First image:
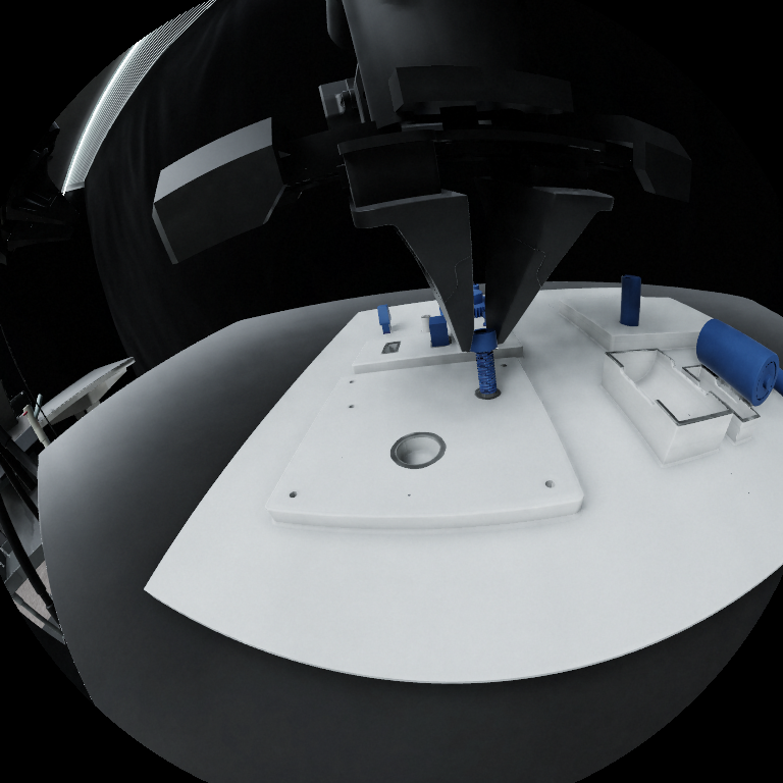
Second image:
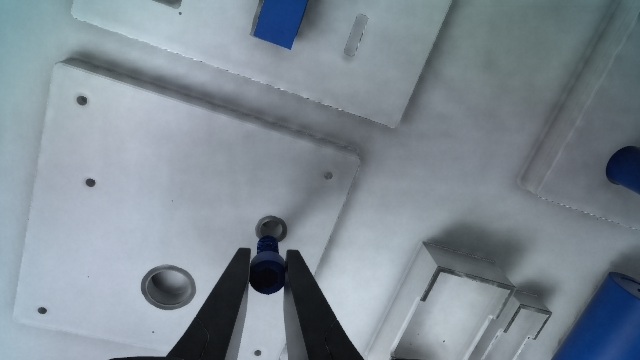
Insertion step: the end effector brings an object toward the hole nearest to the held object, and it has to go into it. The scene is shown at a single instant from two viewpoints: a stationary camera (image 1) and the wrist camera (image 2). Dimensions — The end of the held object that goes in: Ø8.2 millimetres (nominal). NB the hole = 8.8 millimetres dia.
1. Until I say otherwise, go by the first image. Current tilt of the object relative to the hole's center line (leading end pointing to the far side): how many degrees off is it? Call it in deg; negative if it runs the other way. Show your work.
If it were straight, the object would be seen about 60° from end-on
It's seen about 67° from end-on
Its tail end leans 67 - 60 = 7° to the far side, so its leading end points to the near side
=> -7
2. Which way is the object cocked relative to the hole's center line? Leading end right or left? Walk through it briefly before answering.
Leading end at [488, 390]
20 mm back along its center line: [483, 349]
If it were straight, that would be at [486, 350]
The difference has a component of 3.0 px left
At about 2.25 px/mm, that's 3.0 / 2.25 = 1.3 mm
Its tail end leans asin(1.3 / 20) = 4° that way, so its leading end points right
=> Right
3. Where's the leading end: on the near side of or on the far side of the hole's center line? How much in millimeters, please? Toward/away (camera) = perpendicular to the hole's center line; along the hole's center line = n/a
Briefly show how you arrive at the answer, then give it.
The first image: leading end at [488, 390], hole at [487, 392]
The second image: leading end at [267, 244], hole at [271, 230]
Let g be the gap along the axis, d the offset away from the first image's camera, and s the offset to the right in the first image
s ≈ 0.5 mm
In the first image it looks 1.0 mm out along the axis: 0.86 g + 0.51 d = 1.0
In the second image it looks 5.6 mm out along the axis: 0.48 g - 0.79 d + 0.4 s = 5.6
Solving: g = 3.8 mm, d = -4.5 mm
=> 4.5 mm to the near side
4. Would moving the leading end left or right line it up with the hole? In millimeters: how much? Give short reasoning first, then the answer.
Leading end at [488, 390], hole at [487, 392]
Gap along the axis ≈ 3.8 mm
Pushed straight in, it lands at [488, 397]
Its miss has a component of 1.0 px right
Scale that way ≈ 2.06 px/mm
Offset = 1.0 / 2.06 = 0.5 mm
=> 0.5 mm left
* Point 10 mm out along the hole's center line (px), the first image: [486, 374]
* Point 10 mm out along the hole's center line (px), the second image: [271, 242]
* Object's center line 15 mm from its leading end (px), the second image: [267, 260]
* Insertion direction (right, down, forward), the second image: [-0.12, -0.37, 0.92]
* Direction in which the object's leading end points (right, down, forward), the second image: [-0.11, -0.25, 0.96]
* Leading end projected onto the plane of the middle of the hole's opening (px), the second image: [267, 239]
